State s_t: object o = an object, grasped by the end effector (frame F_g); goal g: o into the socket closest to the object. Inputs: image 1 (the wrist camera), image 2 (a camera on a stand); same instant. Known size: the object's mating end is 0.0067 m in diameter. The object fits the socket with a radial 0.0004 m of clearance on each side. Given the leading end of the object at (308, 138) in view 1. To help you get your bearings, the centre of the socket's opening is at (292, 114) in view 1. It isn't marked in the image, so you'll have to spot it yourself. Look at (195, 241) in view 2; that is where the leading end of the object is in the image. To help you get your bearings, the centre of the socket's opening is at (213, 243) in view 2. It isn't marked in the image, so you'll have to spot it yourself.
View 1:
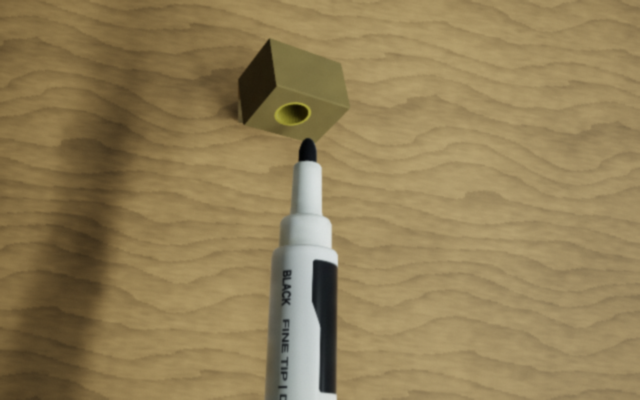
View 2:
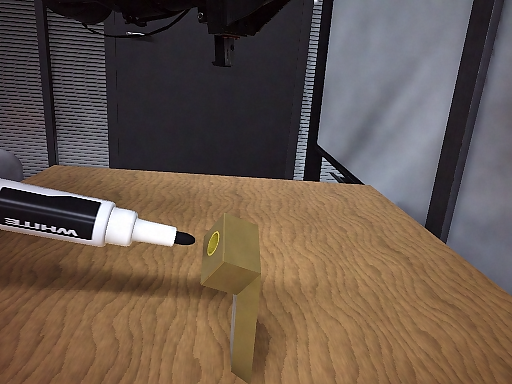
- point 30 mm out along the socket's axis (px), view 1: (309, 223)
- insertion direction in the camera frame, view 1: [-0.14, -0.85, 0.50]
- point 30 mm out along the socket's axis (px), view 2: (129, 214)
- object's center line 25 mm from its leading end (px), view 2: (118, 226)
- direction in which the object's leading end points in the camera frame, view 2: [0.95, 0.22, 0.23]
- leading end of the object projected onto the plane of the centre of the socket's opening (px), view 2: (214, 247)
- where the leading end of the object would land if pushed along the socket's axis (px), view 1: (304, 114)

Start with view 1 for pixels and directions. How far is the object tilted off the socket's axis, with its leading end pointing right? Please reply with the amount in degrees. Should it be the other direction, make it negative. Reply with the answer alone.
10

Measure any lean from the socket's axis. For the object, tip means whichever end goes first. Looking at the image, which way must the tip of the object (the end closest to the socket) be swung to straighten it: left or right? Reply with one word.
left

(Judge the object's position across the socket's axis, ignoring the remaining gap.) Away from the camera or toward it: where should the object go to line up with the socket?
Toward it

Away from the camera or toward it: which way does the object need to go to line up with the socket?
toward

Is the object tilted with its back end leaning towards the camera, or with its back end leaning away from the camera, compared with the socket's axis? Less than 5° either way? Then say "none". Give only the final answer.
away

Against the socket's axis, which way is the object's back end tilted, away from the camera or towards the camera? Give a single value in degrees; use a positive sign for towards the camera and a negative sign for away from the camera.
-10
